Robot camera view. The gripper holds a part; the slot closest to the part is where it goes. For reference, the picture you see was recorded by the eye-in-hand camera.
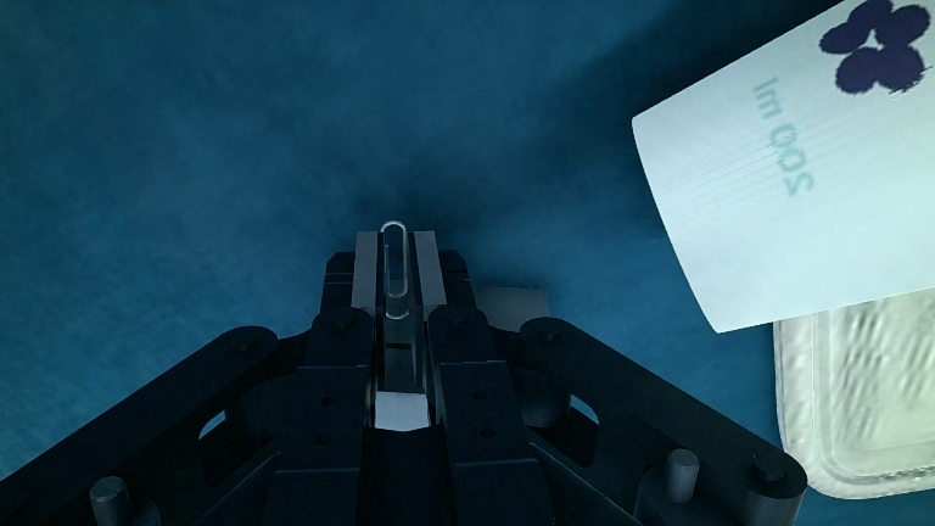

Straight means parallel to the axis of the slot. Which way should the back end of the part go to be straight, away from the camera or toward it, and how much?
Toward the camera, 12 degrees.
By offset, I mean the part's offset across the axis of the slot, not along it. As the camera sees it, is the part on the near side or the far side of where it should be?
the far side
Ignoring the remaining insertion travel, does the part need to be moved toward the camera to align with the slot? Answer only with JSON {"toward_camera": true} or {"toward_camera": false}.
{"toward_camera": true}
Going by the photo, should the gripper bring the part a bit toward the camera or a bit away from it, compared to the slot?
A bit toward the camera, 8.0 mm.
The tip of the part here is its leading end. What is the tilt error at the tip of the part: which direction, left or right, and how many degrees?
Right, 2°
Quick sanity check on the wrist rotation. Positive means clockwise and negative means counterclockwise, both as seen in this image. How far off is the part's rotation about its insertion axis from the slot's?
-8°
